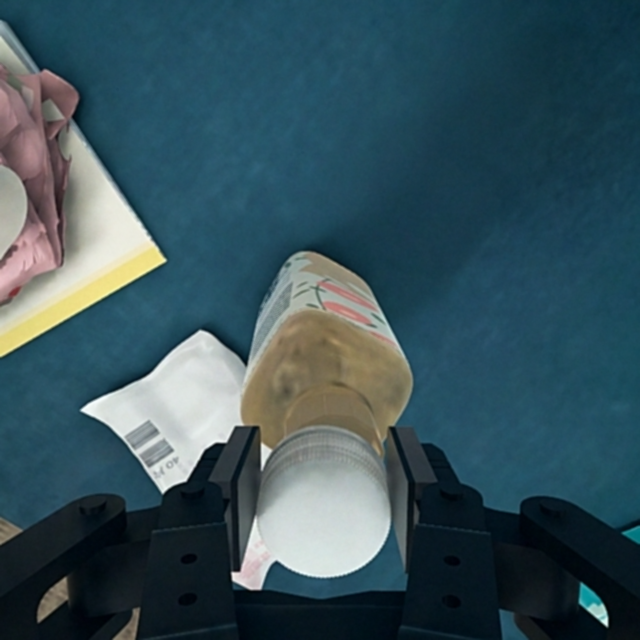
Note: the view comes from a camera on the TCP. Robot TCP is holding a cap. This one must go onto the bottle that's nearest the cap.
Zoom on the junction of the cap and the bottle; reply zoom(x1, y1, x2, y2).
zoom(190, 390, 420, 620)
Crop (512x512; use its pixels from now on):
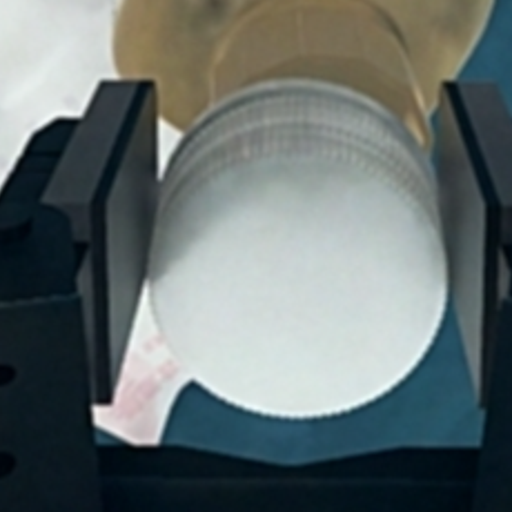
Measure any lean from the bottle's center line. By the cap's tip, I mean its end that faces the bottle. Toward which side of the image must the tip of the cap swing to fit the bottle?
Left
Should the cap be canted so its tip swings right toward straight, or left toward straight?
Left
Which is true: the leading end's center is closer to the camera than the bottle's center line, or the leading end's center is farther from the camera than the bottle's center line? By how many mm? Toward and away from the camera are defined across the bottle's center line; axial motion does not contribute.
farther, 2 mm
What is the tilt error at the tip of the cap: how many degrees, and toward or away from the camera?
6° away from the camera
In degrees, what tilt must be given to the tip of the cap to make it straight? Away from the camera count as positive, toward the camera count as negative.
-6°
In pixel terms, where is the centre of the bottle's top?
(320, 155)
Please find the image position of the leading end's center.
(297, 209)
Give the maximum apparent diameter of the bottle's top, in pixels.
226 px
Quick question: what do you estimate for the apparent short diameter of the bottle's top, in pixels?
196 px
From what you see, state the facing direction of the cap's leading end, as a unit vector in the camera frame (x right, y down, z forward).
[0.01, -0.20, 0.98]
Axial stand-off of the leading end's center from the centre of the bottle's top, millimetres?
9 mm
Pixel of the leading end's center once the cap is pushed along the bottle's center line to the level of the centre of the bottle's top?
(294, 170)
